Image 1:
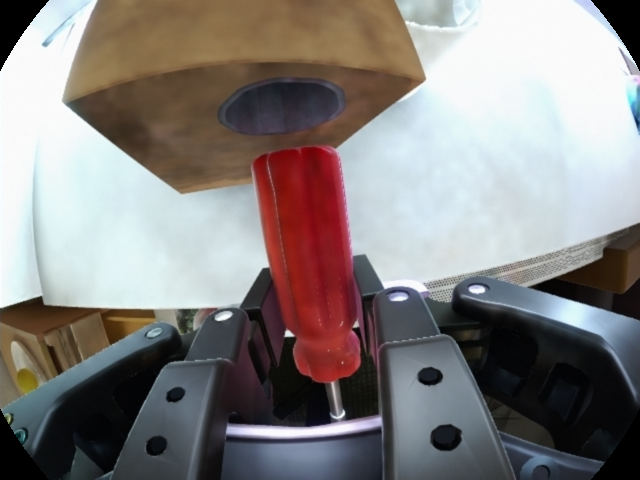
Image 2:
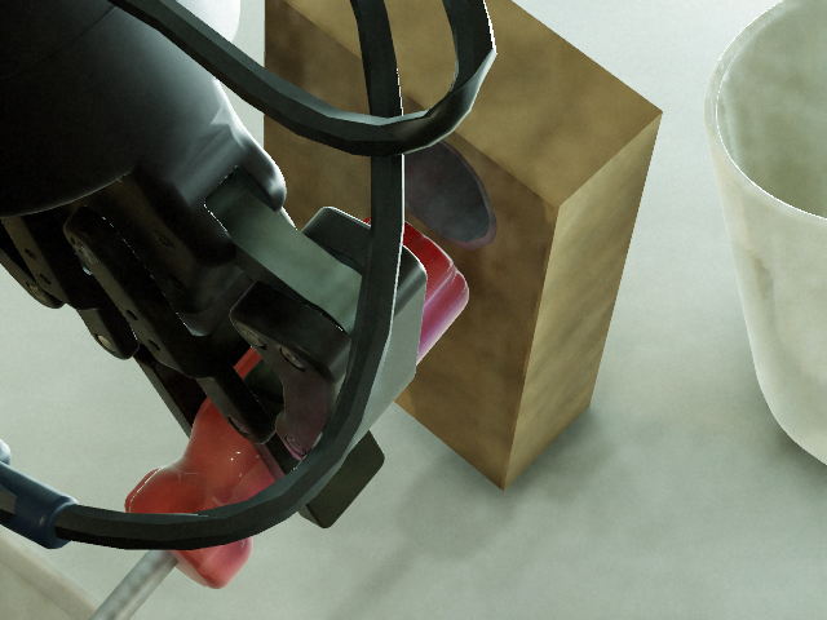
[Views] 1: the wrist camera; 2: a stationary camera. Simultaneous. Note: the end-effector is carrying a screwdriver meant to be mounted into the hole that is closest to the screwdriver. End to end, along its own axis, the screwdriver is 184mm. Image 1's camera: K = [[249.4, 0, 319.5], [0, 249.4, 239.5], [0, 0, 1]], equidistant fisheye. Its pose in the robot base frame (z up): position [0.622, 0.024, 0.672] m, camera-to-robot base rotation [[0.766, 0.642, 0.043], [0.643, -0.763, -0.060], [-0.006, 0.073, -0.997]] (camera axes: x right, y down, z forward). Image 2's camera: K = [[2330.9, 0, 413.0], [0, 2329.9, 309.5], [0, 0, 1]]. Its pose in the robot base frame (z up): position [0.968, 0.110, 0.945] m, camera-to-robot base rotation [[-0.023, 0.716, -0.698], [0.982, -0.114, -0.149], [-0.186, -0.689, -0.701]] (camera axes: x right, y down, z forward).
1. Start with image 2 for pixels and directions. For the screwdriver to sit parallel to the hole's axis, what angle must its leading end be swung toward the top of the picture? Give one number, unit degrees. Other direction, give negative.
-7
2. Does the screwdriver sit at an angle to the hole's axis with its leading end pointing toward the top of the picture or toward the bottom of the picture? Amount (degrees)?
7 deg up
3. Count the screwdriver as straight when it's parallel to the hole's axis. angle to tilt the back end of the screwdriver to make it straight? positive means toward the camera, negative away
+9°
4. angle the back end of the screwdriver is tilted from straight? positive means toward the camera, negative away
-9°
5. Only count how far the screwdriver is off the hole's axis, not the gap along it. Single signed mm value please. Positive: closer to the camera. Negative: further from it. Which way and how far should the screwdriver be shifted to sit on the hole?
10
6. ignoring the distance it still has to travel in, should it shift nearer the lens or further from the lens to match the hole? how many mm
nearer the lens, 10 mm
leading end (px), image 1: x=293, y=150
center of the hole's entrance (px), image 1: x=282, y=111
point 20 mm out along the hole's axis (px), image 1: x=291, y=179
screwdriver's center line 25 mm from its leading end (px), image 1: x=304, y=223
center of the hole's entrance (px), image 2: x=433, y=182
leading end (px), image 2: x=424, y=251
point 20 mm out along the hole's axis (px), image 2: x=371, y=237
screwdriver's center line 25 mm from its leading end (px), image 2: x=352, y=334
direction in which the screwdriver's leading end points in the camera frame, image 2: [0.63, -0.73, 0.28]
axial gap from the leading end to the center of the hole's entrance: 8 mm
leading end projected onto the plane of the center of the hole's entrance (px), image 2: x=447, y=230
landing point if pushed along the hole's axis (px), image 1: x=291, y=129
